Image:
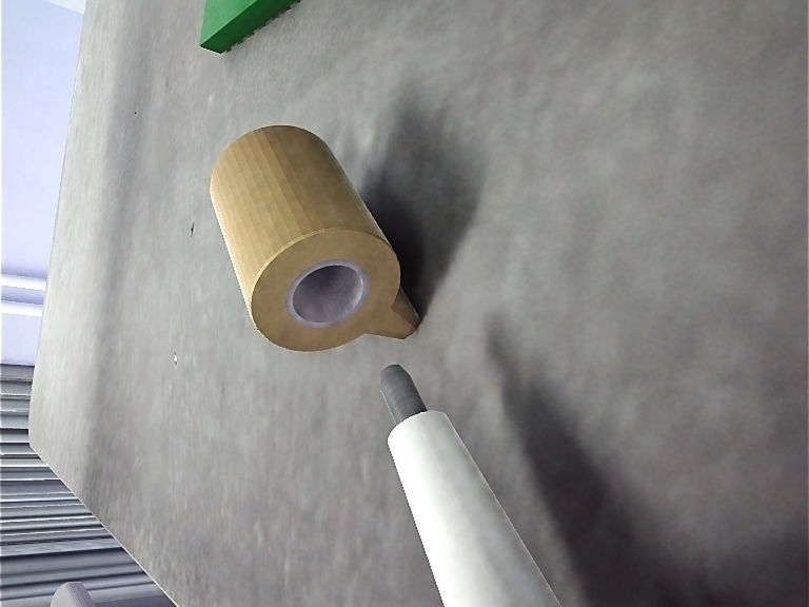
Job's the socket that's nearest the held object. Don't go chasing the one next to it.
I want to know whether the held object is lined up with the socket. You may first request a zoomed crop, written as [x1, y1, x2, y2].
[130, 127, 610, 607]
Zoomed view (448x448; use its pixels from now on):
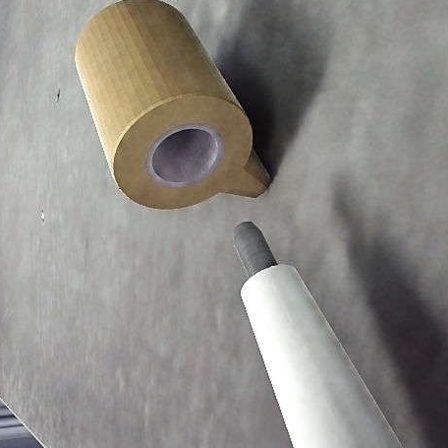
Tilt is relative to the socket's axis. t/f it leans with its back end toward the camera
false
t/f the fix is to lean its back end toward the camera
true
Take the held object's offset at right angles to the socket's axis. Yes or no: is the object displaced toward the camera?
No
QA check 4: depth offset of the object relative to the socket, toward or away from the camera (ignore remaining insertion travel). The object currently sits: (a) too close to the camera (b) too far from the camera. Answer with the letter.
b
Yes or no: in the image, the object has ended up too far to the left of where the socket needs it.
No
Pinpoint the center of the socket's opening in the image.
[185, 156]
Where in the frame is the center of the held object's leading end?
[242, 227]
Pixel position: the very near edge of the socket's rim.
[173, 133]
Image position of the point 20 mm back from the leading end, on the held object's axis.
[283, 315]
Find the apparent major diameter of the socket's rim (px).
69 px
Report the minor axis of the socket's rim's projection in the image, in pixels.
50 px
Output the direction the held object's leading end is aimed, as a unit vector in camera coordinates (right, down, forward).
[-0.37, -0.71, 0.60]
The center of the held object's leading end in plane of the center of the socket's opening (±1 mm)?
No
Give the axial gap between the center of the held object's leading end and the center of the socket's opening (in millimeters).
20 mm
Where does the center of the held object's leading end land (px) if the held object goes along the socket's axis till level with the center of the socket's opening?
[209, 162]
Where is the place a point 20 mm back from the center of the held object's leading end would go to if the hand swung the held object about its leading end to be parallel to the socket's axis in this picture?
[284, 308]
